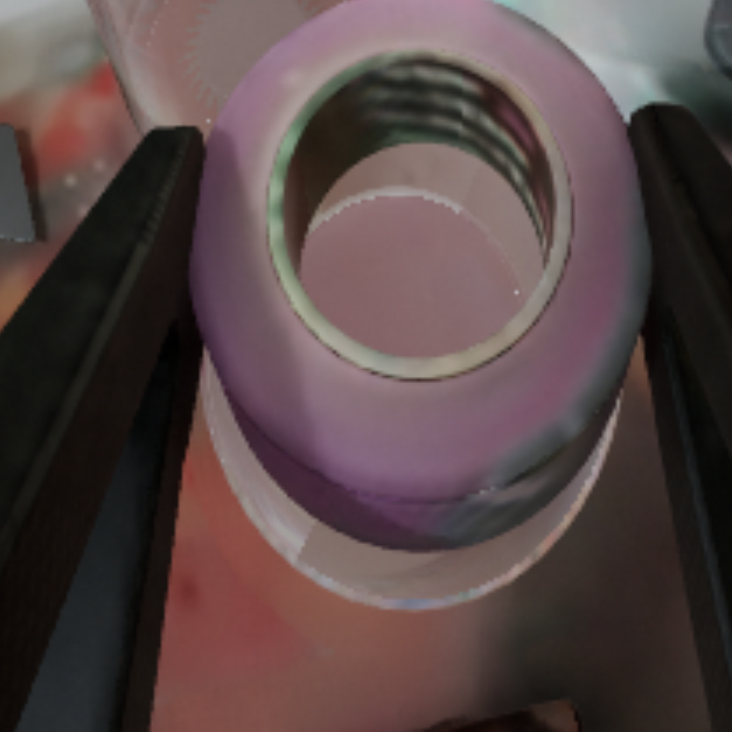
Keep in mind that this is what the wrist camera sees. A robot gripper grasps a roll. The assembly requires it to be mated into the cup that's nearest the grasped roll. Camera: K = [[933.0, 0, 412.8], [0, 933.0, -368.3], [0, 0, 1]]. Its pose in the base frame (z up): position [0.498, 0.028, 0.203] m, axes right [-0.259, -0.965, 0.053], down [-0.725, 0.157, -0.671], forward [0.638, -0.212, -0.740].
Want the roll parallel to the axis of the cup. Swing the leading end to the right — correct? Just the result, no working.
No
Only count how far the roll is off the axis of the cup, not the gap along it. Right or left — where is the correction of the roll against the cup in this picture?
Right
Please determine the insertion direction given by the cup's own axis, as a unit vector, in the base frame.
[0.00, 0.00, -1.00]
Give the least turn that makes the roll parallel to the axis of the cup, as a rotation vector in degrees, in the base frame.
[1, -13, 0]
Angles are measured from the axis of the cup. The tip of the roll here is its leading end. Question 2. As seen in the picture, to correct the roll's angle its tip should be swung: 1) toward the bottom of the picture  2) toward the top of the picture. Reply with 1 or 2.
2
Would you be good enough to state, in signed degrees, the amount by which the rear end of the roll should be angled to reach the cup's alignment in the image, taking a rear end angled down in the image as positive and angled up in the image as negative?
+12°
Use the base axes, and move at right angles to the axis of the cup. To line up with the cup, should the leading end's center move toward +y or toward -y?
-y
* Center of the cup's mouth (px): (413, 305)
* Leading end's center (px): (421, 268)
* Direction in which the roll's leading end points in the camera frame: [0.02, 0.81, 0.59]
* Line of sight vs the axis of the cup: 7 deg
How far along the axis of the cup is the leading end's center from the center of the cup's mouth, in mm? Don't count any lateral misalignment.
Hard to tell from nearly end-on: roughly 25 to 41 mm. A side view would help.
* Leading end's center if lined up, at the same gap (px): (430, 262)
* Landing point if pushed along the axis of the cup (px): (406, 309)
